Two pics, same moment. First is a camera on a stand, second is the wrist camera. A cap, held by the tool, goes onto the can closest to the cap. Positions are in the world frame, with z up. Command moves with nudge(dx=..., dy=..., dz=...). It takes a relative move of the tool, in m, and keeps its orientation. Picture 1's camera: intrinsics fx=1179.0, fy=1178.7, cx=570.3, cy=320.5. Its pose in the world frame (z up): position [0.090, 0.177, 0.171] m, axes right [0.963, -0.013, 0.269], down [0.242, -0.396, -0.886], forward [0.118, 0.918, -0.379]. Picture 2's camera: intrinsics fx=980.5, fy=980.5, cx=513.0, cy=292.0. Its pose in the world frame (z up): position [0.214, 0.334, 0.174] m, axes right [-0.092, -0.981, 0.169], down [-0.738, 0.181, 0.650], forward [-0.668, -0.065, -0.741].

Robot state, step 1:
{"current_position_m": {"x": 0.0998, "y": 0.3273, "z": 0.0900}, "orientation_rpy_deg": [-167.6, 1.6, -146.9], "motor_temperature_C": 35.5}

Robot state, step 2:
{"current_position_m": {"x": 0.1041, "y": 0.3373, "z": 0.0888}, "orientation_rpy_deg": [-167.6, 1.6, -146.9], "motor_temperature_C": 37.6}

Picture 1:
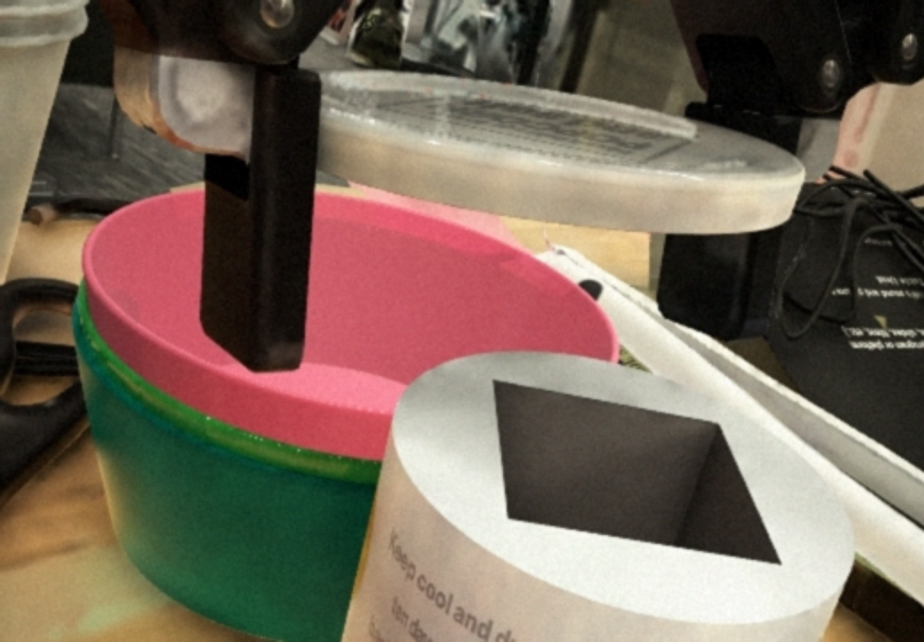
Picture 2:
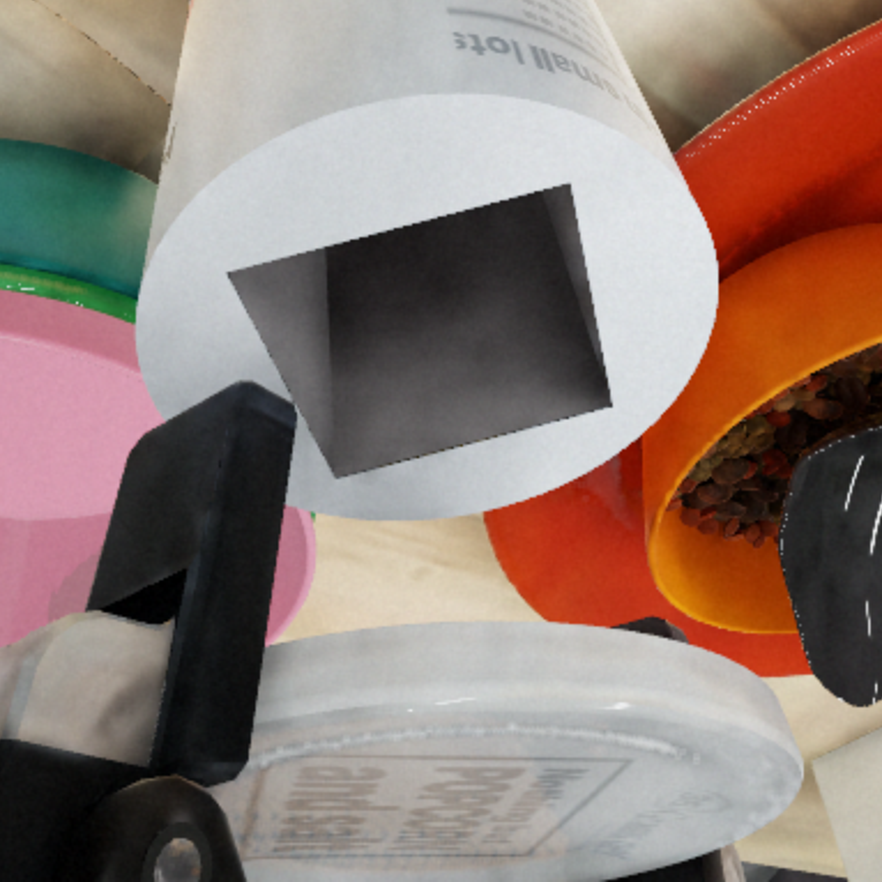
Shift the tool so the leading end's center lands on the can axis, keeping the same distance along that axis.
nudge(dx=0.0265, dy=-0.0075, dz=0.0000)
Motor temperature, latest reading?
37.6 C
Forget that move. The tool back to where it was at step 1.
nudge(dx=-0.0043, dy=-0.0100, dz=0.0012)
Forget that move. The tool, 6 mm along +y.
nudge(dx=0.0000, dy=0.0060, dz=0.0000)
